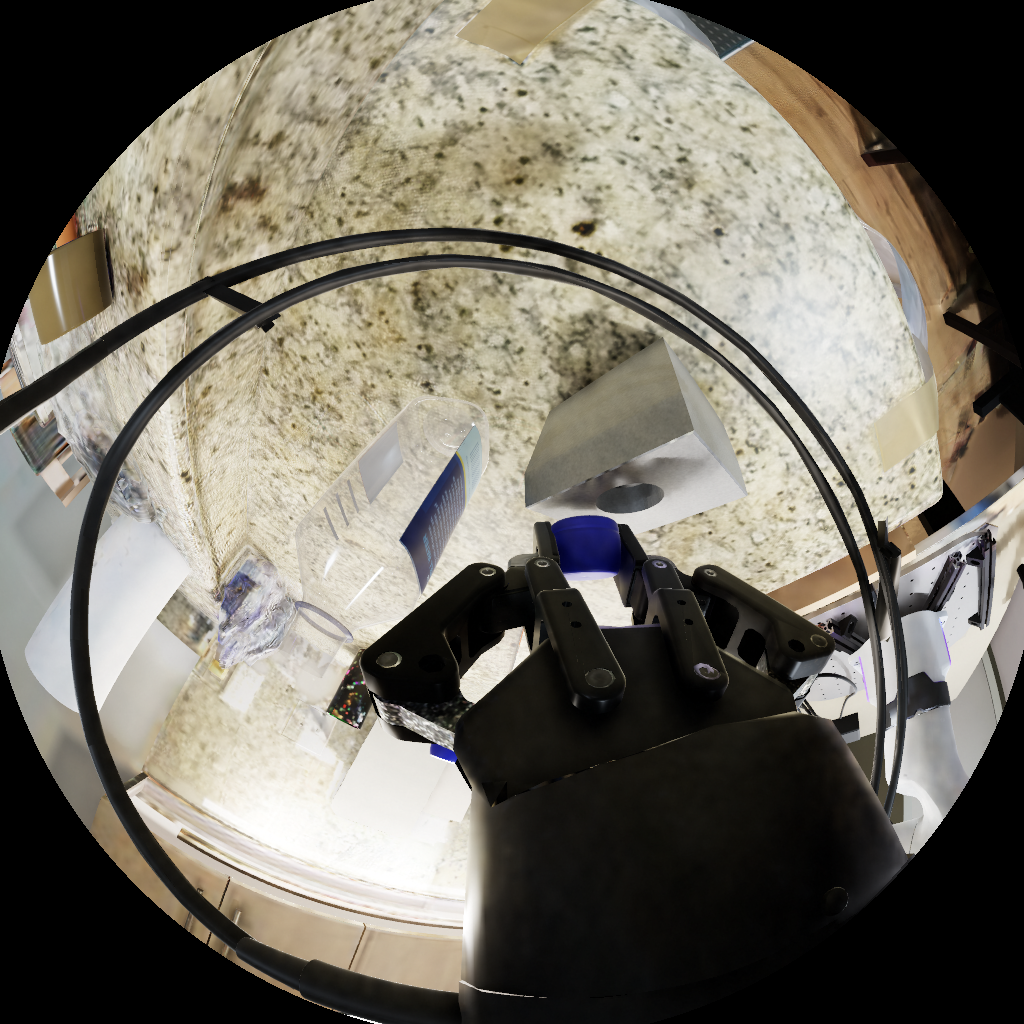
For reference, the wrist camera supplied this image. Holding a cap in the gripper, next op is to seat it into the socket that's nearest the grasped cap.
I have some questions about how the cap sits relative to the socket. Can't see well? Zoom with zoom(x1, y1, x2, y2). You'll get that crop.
zoom(430, 370, 730, 670)
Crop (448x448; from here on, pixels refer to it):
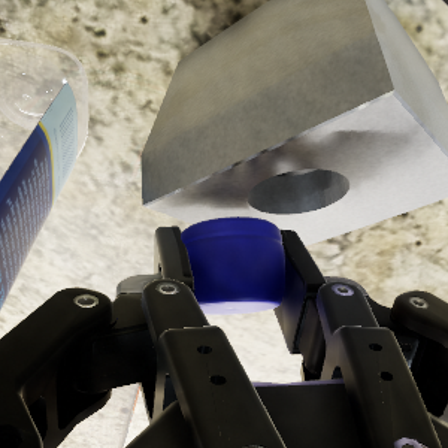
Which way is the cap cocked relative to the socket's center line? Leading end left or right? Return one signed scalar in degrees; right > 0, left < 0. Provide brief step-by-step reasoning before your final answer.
Leading end at (229, 230)
20 mm back along its center line: (233, 297)
If it were straight, that would be at (234, 296)
The difference has a component of 2.0 px left
At about 3.48 px/mm, that's 2.0 / 3.48 = 0.6 mm
Its rear end leans asin(0.6 / 20) = 2° that way, so its leading end points right
=> 2
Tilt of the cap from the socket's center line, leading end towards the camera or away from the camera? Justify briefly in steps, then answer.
If it were straight, the cap would be seen about 69° from end-on
It's seen about 74° from end-on
Its rear end leans 74 - 69 = 5° away from the camera, so its leading end points towards the camera
=> Towards
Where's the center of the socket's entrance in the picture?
(298, 193)
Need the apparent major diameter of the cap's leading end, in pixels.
100 px
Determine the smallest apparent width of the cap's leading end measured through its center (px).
28 px
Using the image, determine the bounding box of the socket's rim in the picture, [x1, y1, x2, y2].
[247, 169, 349, 214]
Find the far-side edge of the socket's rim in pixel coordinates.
(298, 213)
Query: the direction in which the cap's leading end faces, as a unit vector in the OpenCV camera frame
[-0.01, -0.95, 0.32]
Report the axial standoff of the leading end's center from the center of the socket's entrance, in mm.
9.9 mm
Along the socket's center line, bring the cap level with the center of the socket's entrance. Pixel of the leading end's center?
(226, 200)
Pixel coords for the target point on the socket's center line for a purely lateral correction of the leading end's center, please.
(303, 224)
